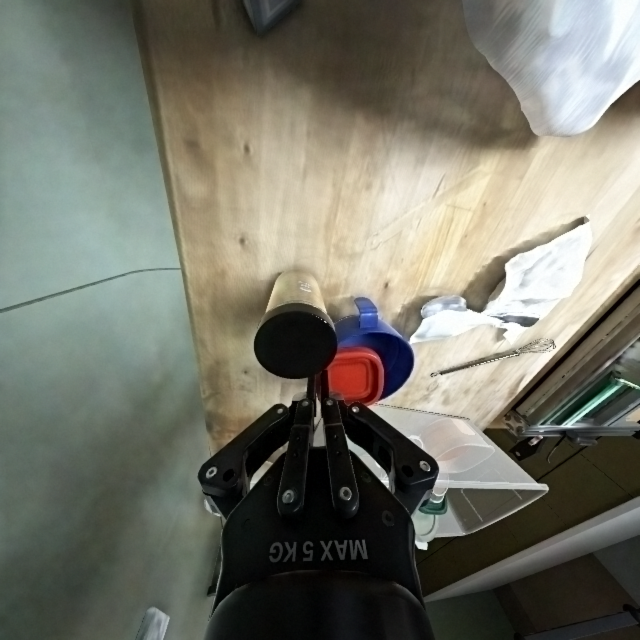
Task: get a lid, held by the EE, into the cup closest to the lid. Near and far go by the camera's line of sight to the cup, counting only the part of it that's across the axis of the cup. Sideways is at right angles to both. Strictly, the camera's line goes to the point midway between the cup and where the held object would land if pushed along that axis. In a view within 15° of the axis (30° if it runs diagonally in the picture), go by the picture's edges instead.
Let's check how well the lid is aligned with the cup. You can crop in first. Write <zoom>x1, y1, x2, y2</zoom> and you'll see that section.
<zoom>210, 230, 460, 480</zoom>
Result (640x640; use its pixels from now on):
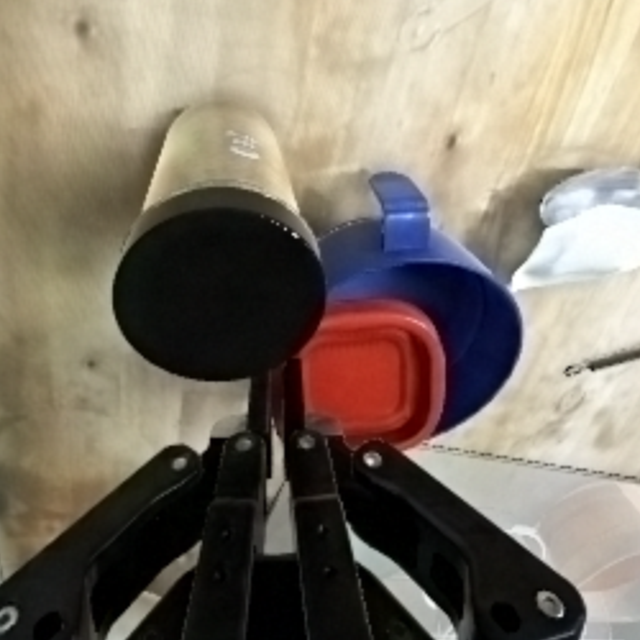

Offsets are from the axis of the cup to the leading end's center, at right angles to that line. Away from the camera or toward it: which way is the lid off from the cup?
toward

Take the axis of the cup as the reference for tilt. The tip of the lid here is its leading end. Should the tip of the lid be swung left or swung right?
It should be swung left.

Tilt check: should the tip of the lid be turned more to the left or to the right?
left

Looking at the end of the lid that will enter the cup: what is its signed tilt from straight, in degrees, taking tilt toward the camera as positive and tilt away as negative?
-10°

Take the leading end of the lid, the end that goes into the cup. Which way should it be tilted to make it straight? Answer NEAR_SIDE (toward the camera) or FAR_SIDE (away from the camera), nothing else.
NEAR_SIDE

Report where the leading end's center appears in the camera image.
(349, 378)

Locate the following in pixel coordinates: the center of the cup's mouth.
(400, 366)

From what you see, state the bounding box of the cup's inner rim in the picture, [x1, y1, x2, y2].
[279, 263, 518, 447]

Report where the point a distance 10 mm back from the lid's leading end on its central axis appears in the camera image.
(353, 395)

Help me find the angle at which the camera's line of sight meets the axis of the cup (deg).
49

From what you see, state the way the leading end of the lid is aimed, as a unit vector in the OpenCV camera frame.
[-0.02, -0.34, 0.94]

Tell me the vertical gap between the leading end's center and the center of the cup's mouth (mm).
8.3

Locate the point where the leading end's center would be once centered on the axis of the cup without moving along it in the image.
(406, 381)

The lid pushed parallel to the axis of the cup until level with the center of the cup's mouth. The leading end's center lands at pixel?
(344, 363)
